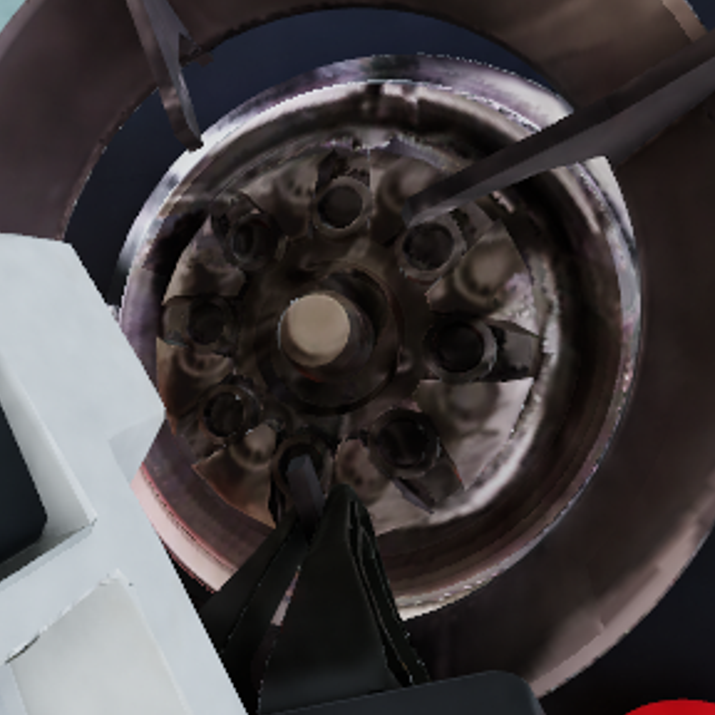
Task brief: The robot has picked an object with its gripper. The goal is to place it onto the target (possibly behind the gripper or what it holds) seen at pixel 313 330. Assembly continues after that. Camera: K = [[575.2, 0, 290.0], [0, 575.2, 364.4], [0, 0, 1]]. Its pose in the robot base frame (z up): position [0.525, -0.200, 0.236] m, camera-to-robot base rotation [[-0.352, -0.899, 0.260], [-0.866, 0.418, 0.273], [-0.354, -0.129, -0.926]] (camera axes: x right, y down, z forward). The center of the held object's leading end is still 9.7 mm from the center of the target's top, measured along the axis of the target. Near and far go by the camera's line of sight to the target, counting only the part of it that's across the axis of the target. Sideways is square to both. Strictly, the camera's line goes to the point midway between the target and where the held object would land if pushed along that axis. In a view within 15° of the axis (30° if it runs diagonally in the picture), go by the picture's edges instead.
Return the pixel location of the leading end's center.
[298, 316]
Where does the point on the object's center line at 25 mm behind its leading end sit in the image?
[269, 304]
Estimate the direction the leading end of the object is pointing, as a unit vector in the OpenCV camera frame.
[0.36, 0.06, 0.93]
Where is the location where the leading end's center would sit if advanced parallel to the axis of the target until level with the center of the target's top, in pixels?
[307, 321]
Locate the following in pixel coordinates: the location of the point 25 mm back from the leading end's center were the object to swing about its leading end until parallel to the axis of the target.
[270, 298]
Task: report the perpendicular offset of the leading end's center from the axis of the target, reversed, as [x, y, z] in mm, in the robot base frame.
[-3.8, -0.7, 0.0]
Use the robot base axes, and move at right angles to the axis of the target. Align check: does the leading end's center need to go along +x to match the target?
No
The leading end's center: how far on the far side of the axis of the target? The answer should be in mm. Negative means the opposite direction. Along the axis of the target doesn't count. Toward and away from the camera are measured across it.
3.5
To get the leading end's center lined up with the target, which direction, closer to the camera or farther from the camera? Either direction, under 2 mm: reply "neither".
Closer
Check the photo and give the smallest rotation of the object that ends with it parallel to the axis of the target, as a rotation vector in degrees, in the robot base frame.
[2, 4, 0]
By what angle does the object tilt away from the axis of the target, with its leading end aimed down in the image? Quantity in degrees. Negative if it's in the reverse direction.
-4
